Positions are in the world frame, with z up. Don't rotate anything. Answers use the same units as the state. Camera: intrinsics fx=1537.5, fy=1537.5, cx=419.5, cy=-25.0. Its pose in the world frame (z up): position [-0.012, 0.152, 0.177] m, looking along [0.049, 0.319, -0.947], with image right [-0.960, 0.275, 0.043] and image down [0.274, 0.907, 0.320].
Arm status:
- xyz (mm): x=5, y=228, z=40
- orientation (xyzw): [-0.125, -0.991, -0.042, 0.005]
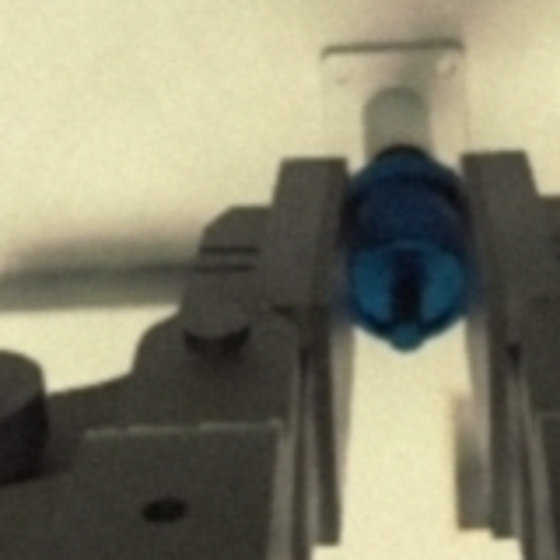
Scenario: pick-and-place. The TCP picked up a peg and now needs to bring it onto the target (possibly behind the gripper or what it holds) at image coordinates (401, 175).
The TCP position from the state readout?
x=5, y=228, z=40

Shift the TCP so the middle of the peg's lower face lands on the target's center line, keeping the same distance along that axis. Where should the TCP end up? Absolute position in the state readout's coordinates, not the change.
x=5, y=226, z=40

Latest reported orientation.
[-0.125, -0.991, -0.042, 0.005]
